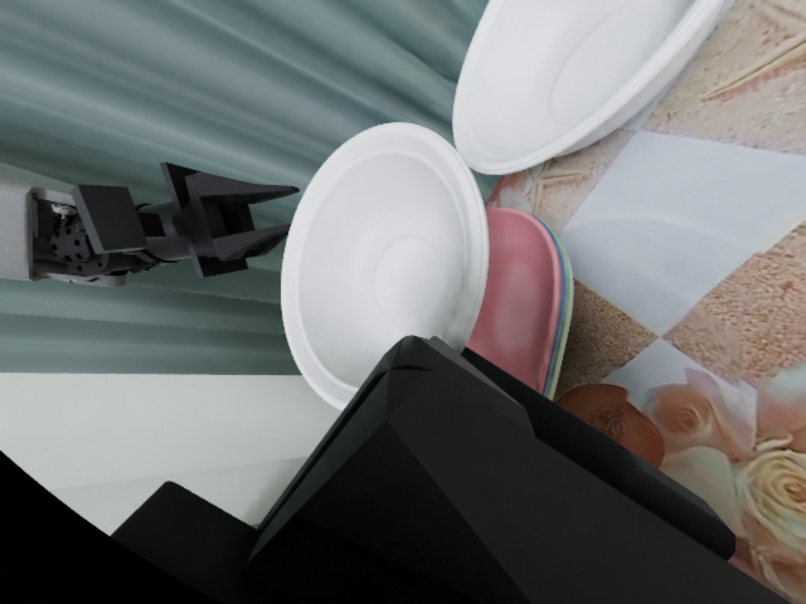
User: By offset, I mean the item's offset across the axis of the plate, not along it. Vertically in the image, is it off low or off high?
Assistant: High

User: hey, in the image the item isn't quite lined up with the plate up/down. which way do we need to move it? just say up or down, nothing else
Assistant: down

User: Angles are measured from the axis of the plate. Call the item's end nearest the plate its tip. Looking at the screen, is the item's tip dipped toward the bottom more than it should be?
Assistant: No

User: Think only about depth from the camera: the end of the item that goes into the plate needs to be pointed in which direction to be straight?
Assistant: Toward the camera

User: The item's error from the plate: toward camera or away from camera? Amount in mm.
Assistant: Away from camera, 5.1 mm.

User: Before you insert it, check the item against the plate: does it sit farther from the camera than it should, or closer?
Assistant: Farther
